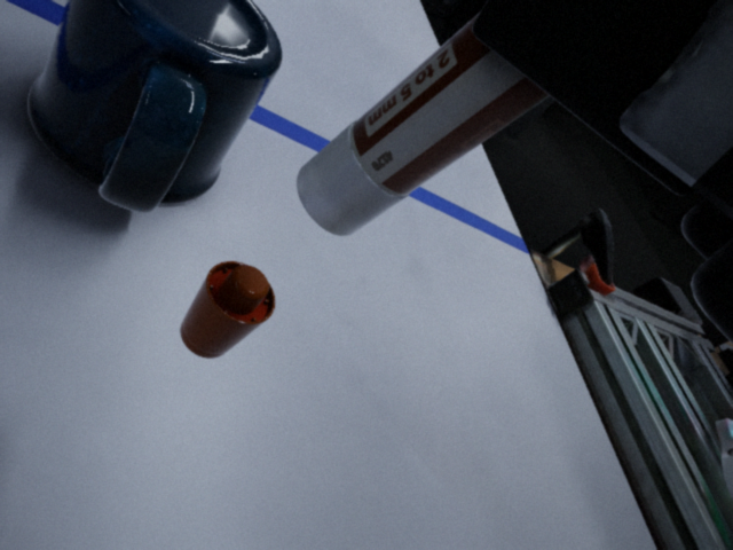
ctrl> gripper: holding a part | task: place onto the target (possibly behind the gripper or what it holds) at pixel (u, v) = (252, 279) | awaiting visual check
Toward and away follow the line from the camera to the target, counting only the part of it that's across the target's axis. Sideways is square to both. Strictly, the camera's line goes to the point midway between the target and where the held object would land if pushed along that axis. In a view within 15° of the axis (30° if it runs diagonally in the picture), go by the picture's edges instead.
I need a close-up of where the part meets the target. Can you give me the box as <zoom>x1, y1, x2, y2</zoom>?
<zoom>220, 10, 510, 300</zoom>
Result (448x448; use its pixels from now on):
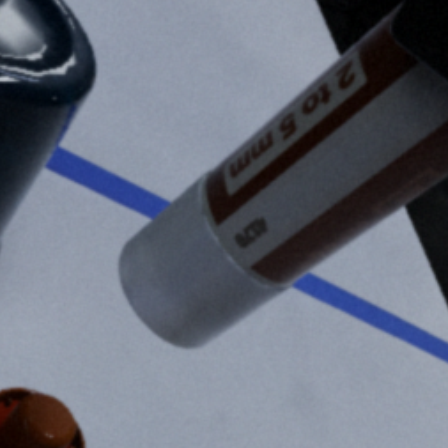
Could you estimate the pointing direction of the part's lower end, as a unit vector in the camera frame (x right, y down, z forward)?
[-0.68, 0.41, 0.61]
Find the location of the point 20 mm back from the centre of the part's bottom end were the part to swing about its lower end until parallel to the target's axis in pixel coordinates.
(256, 190)
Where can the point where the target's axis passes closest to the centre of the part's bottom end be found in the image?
(153, 292)
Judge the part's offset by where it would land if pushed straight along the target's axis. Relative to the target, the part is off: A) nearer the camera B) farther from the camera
B
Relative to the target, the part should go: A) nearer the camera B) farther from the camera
A
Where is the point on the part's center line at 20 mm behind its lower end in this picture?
(271, 213)
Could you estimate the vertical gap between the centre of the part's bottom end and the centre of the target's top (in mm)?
30.7
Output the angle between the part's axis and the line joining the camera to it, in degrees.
54.0
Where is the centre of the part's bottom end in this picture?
(169, 293)
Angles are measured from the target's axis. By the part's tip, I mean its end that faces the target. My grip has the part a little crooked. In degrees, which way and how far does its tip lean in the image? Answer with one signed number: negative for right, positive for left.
9.1°
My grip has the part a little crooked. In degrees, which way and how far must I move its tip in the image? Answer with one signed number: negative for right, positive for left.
-9.1°
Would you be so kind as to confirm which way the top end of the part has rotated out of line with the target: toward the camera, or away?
Toward
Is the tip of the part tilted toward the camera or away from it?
away
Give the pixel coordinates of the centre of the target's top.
(50, 416)
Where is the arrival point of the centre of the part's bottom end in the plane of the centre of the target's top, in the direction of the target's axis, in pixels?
(65, 414)
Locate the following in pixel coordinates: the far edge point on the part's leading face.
(192, 265)
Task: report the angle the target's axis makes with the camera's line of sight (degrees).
45.4
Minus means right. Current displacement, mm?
-1.6 mm
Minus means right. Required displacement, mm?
1.6 mm
